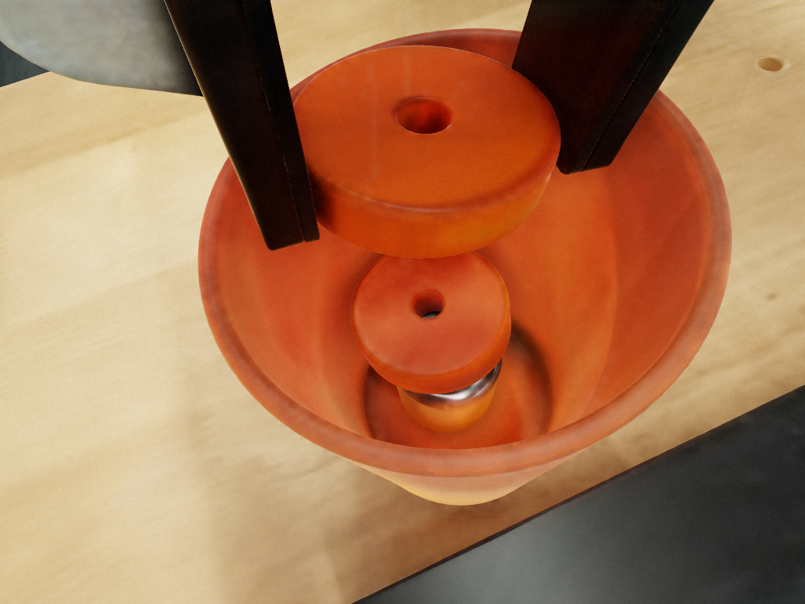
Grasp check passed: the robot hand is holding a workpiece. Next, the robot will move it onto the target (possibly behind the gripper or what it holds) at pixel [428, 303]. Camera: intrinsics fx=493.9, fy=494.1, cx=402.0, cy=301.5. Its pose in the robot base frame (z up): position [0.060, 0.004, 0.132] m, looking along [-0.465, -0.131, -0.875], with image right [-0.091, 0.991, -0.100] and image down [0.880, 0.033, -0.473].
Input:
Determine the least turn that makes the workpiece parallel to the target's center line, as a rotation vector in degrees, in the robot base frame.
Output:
[5, 7, 0]
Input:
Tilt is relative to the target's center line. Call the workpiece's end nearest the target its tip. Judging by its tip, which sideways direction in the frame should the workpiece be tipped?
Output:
Right
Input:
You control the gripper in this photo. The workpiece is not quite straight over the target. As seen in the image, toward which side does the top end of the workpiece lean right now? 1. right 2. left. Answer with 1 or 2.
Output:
1
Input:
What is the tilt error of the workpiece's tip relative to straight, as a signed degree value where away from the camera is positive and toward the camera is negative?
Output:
-6.1°
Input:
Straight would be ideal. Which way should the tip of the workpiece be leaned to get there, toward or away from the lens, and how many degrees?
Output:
Away from the lens, 6.1°
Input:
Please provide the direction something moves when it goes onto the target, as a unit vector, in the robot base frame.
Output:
[0.00, 0.00, -1.00]
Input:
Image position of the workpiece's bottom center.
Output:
(418, 168)
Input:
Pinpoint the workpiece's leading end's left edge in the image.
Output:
(295, 173)
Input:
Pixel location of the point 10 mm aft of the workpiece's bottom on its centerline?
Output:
(420, 110)
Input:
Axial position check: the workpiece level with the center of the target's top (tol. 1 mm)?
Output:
no
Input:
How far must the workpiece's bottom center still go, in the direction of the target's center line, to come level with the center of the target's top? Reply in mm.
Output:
44.2 mm
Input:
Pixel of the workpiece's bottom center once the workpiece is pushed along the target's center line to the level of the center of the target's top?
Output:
(432, 304)
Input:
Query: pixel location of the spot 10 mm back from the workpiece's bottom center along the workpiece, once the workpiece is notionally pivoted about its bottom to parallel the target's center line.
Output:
(413, 116)
